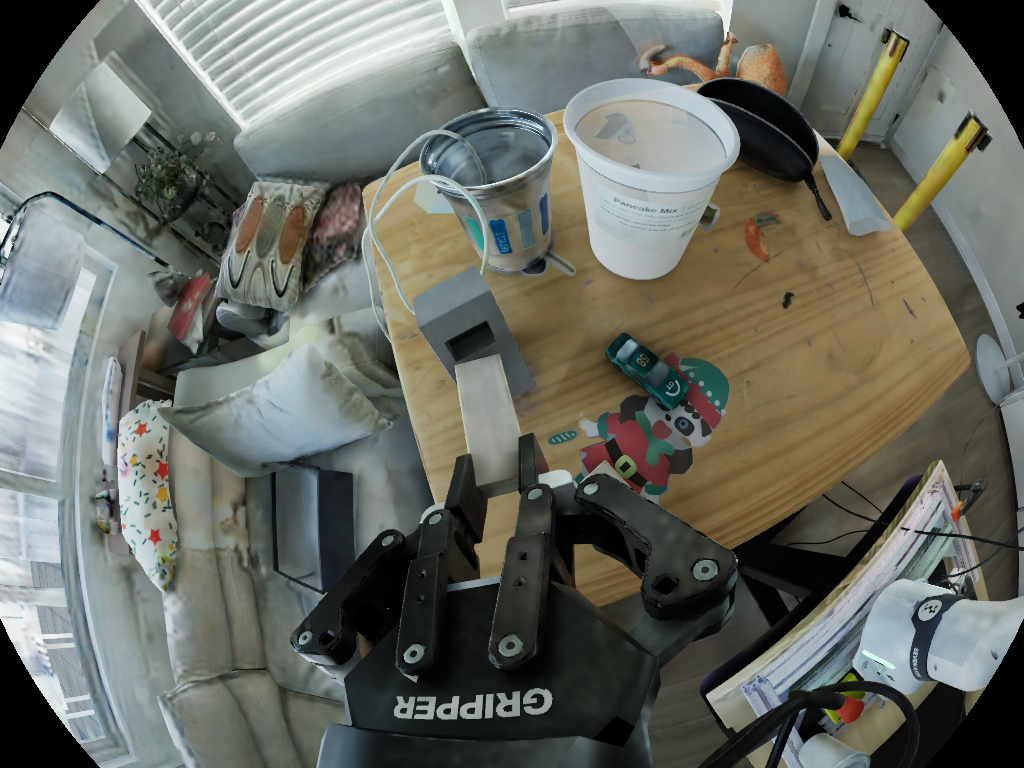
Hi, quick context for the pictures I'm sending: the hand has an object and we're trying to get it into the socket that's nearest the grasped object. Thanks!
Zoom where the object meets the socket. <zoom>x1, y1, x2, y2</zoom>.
<zoom>330, 270, 620, 560</zoom>
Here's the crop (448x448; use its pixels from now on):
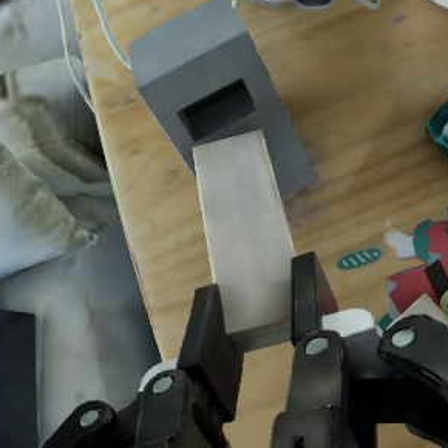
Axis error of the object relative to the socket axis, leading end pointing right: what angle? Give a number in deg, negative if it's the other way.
+7
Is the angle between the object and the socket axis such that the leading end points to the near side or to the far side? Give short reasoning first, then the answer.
If it were straight, the object would be seen about 37° from end-on
It's seen about 45° from end-on
Its rear end leans 45 - 37 = 8° to the far side, so its leading end points to the near side
So: near side
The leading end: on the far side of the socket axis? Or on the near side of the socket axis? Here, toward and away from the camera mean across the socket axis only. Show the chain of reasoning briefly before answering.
Leading end at (230, 151), socket at (217, 110)
Gap along the axis ≈ 9.3 mm
Pushed straight in, it lands at (225, 137)
Its miss has a component of 27.7 px to the far side
Scale that way ≈ 2.23 px/mm
Offset = 27.7 / 2.23 = 12.4 mm
So: far side
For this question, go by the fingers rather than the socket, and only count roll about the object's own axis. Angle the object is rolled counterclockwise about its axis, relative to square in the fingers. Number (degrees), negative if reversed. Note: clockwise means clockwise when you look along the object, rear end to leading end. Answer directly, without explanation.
-11
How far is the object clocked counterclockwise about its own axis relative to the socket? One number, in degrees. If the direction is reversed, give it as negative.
-11
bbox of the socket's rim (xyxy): [175, 77, 258, 142]
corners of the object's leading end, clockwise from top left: (191, 146), (261, 128), (268, 156), (202, 173)
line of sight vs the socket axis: 33 degrees
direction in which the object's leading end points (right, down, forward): [-0.20, -0.72, 0.67]
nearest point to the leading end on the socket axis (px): (223, 124)
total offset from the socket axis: 12.5 mm
